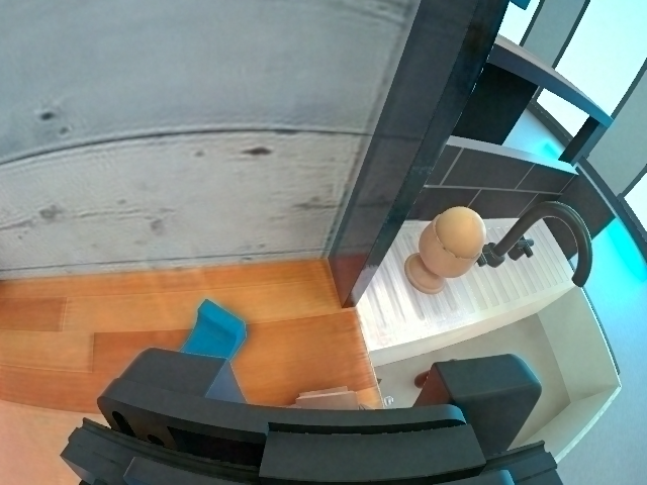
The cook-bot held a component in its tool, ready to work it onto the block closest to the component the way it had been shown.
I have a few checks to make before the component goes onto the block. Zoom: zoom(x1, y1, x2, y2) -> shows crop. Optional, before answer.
zoom(260, 355, 390, 485)
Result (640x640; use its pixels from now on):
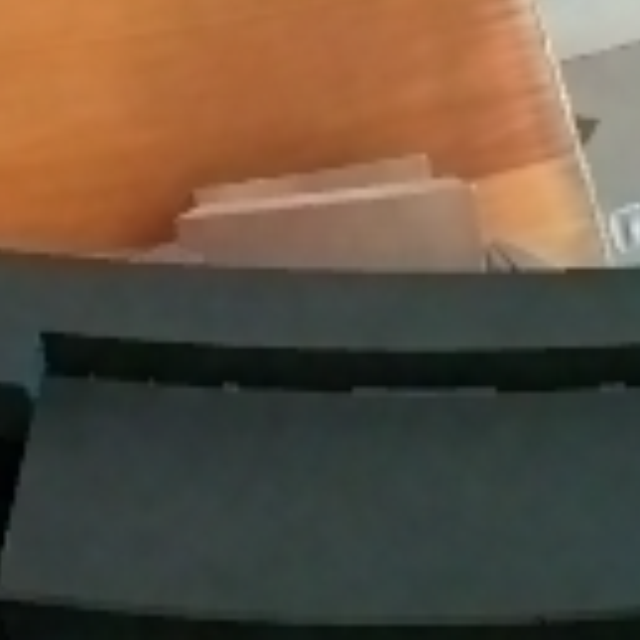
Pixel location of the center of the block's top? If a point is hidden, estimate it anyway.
(333, 283)
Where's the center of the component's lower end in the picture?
(344, 309)
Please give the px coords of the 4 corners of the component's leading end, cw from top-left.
(204, 203), (455, 176), (485, 408), (231, 436)
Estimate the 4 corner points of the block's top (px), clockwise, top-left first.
(188, 187), (429, 151), (476, 370), (228, 417)
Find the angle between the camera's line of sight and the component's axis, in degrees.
7°
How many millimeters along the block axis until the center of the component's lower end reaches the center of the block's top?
Hard to tell from nearly end-on: about 0 to 11 mm. A look from the side would help.
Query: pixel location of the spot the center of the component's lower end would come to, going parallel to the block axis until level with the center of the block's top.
(330, 312)
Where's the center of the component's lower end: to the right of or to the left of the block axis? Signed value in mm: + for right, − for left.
-0.4
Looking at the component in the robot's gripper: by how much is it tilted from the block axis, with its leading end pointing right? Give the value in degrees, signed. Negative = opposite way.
13
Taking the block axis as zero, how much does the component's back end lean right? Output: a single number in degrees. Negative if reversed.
-13
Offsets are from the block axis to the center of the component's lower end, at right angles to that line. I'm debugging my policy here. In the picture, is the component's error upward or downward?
Downward
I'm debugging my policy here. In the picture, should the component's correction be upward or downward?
Upward
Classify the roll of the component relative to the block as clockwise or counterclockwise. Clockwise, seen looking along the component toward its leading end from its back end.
clockwise
